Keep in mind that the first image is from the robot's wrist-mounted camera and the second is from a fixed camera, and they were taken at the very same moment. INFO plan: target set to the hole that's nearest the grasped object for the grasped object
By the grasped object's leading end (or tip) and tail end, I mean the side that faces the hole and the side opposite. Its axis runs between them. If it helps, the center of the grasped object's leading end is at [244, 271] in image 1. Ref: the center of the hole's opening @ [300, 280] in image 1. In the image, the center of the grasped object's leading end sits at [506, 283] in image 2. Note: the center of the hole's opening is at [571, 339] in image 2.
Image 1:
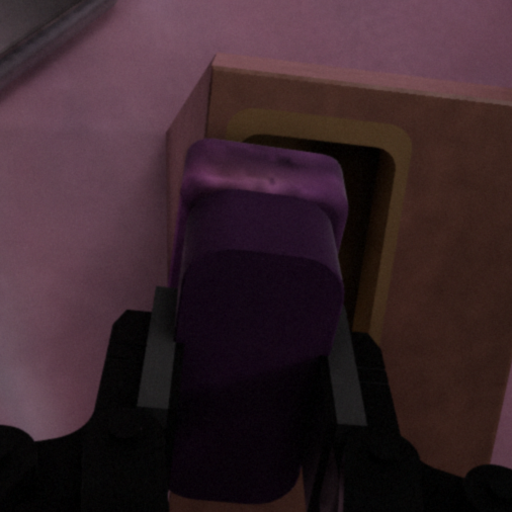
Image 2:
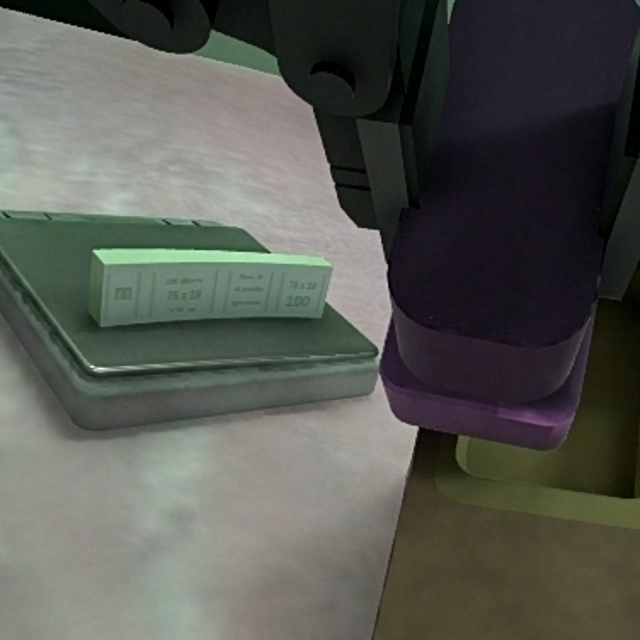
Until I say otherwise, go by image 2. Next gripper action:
Swing the grasped object's tail end 2° left and 14° away from the camera, pivoting on its leading end. Roll it 2° counterclockwise, as seen from its tail end. Shift the grasped object 13.6 mm right and 3.9 mm towards the camera. Then guide it straight in.
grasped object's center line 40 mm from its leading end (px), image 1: [247, 389]
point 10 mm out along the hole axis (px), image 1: [303, 294]
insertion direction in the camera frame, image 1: [-0.03, -0.29, 0.96]
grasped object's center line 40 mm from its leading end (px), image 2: [525, 142]
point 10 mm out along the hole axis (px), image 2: [578, 304]
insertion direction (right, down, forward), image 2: [0.02, 0.47, 0.88]
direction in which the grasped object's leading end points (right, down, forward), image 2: [0.02, 0.24, 0.97]
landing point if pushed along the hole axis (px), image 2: [504, 315]
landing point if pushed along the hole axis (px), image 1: [244, 259]
